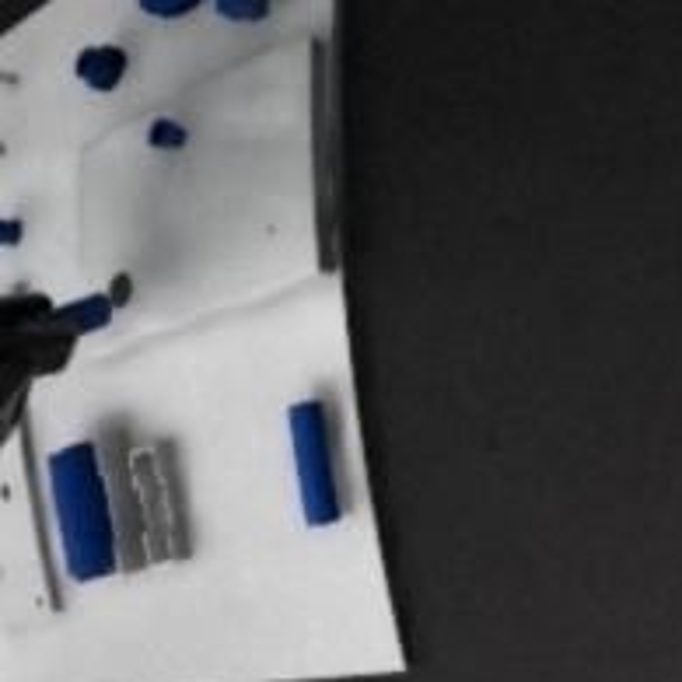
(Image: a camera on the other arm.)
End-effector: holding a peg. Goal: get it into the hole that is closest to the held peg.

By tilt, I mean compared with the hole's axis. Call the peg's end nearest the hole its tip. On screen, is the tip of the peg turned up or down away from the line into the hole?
up
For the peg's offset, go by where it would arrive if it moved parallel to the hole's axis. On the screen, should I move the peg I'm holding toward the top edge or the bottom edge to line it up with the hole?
top
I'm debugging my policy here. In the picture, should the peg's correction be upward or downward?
Upward
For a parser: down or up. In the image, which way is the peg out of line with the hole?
down
